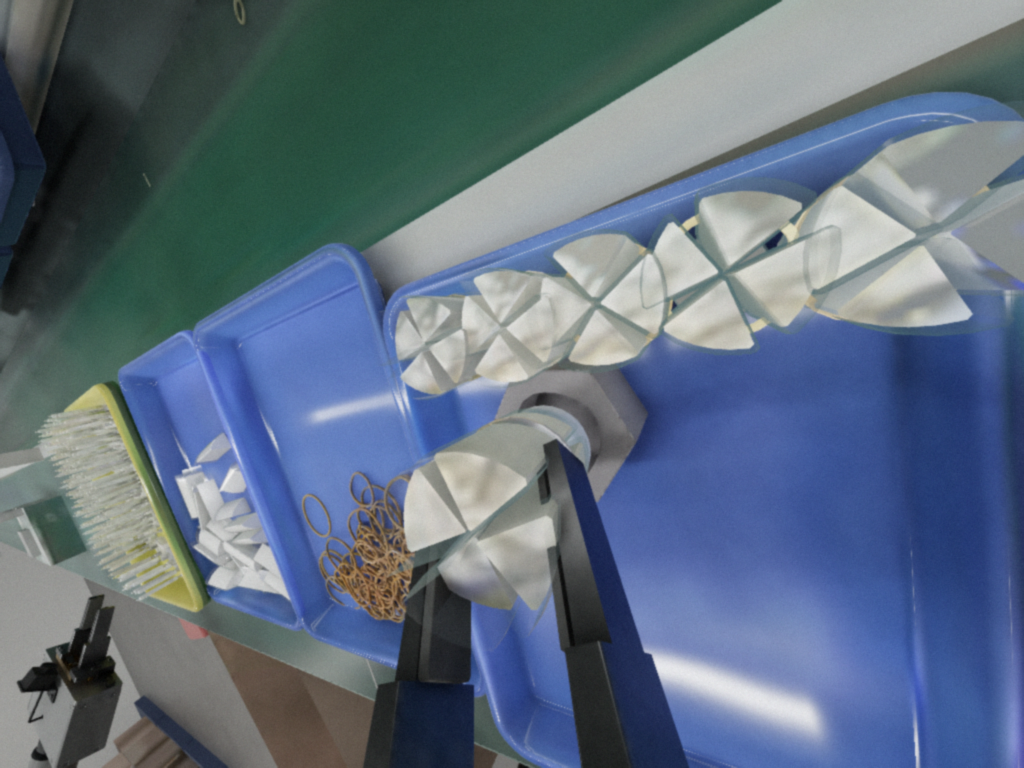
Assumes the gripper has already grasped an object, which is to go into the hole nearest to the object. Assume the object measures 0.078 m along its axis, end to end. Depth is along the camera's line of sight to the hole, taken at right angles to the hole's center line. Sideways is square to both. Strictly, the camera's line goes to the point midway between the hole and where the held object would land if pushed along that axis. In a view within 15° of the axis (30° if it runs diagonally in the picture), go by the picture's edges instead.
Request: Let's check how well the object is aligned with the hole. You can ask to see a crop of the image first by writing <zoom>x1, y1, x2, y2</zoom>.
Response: <zoom>370, 340, 700, 670</zoom>
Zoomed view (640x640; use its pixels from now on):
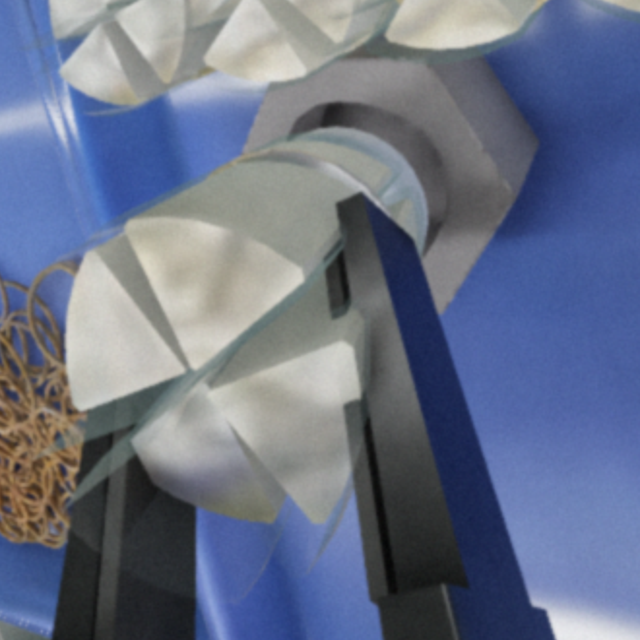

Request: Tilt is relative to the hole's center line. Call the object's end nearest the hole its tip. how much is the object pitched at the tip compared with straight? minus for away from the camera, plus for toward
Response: -10°

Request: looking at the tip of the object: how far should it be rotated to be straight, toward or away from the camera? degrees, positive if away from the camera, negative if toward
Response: -10°

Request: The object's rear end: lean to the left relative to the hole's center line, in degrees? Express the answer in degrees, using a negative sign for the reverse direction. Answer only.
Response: -1

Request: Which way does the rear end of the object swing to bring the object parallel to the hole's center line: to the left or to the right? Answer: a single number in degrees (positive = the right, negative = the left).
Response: -1

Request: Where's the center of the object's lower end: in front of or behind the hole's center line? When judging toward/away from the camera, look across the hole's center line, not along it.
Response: in front

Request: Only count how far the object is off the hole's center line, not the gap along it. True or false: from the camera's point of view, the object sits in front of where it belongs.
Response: True

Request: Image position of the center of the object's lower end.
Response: x=342, y=209

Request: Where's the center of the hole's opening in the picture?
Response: x=358, y=186

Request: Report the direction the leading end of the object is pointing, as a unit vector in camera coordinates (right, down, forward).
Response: [0.34, -0.13, 0.93]

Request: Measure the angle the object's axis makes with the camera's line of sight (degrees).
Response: 23

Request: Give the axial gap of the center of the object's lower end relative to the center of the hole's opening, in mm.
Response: 18.2

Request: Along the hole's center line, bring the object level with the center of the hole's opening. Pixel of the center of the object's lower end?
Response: x=371, y=179
